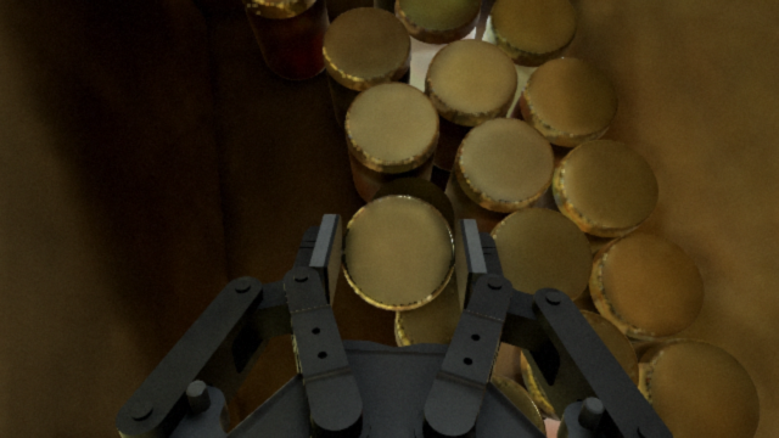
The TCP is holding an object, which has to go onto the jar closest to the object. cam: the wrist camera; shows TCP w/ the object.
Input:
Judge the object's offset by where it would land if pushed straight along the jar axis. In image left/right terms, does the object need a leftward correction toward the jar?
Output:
No
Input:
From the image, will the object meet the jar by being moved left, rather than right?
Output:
No
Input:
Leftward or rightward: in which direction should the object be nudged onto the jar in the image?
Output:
Rightward
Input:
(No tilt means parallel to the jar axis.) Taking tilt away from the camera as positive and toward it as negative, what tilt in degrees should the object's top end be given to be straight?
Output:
+9°
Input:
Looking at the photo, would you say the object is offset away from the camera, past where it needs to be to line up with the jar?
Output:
No
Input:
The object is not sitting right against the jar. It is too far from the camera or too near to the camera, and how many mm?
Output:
Too near to the camera, by 22 mm.
